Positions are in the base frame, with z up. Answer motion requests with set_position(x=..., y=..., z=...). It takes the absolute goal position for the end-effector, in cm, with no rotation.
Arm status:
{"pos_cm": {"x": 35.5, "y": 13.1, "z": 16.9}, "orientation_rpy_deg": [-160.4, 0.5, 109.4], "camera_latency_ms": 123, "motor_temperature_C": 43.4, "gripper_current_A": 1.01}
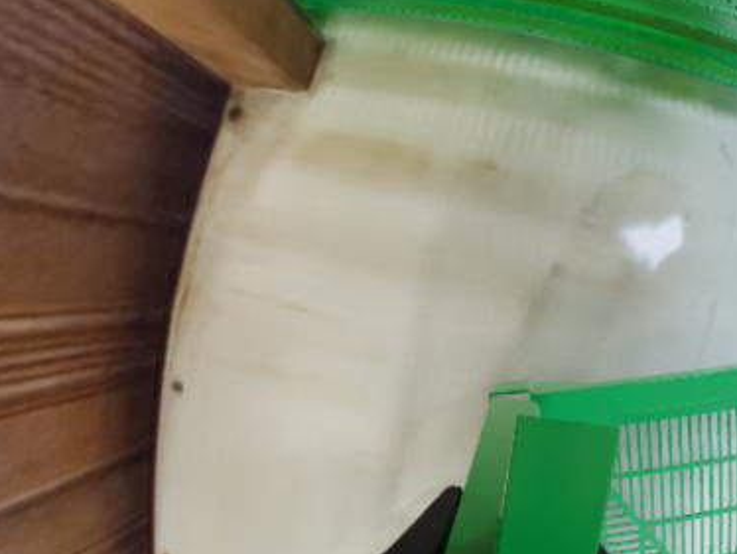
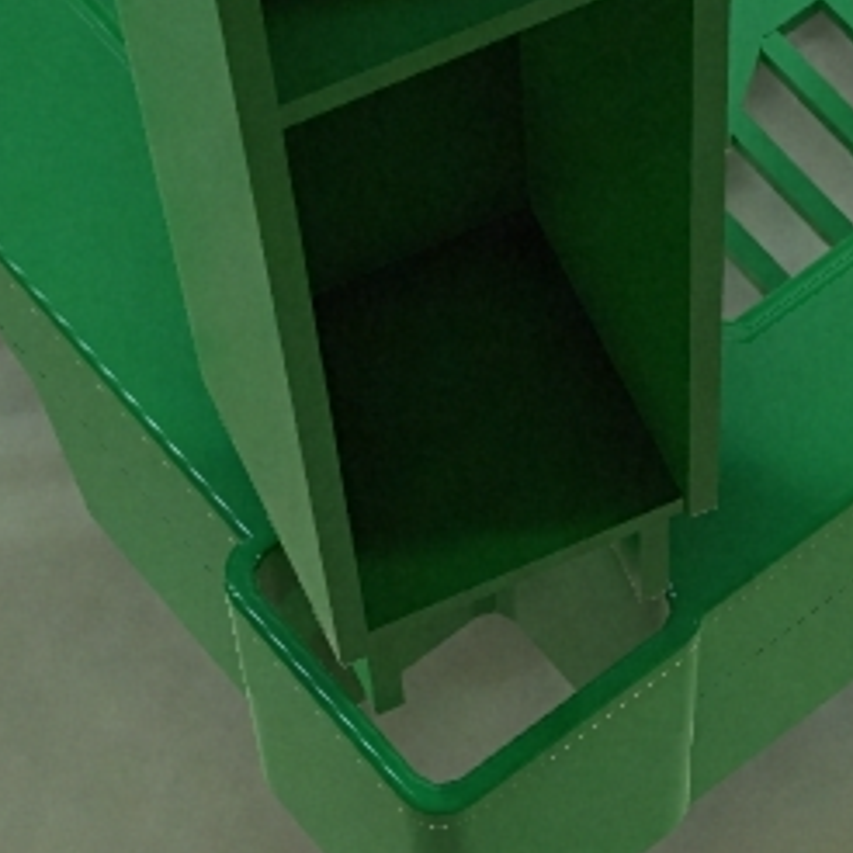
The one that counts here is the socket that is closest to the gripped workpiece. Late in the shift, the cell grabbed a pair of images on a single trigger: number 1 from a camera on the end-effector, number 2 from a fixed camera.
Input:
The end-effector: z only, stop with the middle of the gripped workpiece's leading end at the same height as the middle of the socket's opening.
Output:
set_position(x=35.5, y=13.1, z=16.2)
